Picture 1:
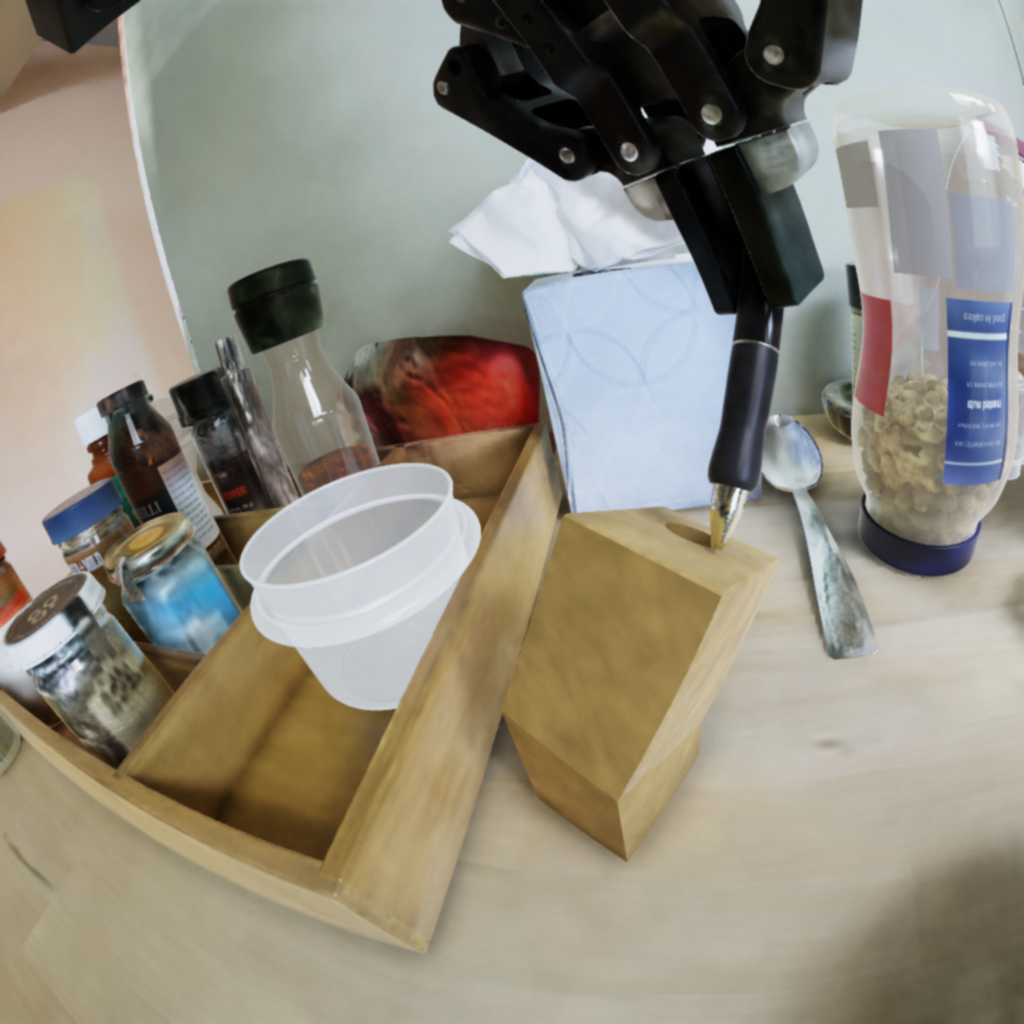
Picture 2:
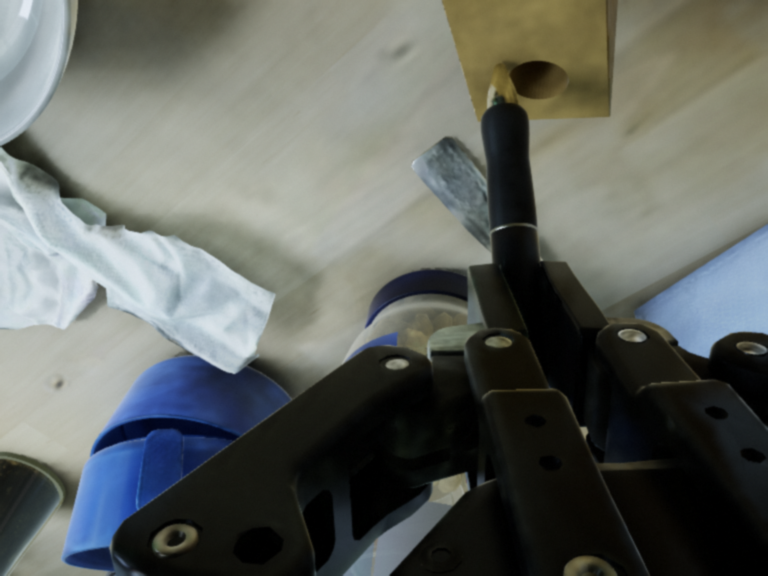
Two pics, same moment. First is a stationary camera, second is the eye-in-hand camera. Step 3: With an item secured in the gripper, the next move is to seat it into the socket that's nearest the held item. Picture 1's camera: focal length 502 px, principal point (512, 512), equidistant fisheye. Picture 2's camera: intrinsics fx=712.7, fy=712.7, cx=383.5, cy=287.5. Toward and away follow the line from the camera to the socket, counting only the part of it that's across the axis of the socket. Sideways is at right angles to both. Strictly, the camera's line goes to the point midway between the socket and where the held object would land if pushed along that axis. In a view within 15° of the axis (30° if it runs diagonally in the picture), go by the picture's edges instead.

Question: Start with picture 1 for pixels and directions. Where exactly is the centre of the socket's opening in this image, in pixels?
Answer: (694, 535)
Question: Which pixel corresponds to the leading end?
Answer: (716, 548)
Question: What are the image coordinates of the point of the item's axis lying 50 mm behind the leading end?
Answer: (757, 336)
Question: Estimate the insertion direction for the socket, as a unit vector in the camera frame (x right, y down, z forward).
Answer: [-0.25, 0.93, 0.28]
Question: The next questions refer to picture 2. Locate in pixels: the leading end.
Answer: (499, 66)
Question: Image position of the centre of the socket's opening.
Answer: (538, 80)
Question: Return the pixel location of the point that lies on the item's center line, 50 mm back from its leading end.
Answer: (515, 246)
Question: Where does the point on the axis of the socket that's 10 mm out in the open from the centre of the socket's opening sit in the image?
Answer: (534, 112)
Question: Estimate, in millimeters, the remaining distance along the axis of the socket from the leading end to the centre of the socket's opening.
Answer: 1.2 mm
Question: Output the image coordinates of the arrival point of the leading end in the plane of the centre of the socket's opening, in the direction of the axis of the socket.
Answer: (500, 62)
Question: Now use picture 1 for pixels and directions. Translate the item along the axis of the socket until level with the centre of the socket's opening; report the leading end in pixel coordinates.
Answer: (714, 553)
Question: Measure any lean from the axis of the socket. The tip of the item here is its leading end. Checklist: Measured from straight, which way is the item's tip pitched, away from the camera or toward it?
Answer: The tip is pitched 9° toward the camera.
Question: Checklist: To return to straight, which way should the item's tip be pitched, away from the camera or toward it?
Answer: The tip should be pitched 9° away from the camera.
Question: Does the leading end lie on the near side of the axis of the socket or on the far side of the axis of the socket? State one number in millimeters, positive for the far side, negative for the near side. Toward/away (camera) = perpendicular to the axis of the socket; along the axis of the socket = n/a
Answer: -10.4
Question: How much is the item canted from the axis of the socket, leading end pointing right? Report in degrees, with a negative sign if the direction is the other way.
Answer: 7
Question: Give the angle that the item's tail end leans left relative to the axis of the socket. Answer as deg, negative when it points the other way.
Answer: 7
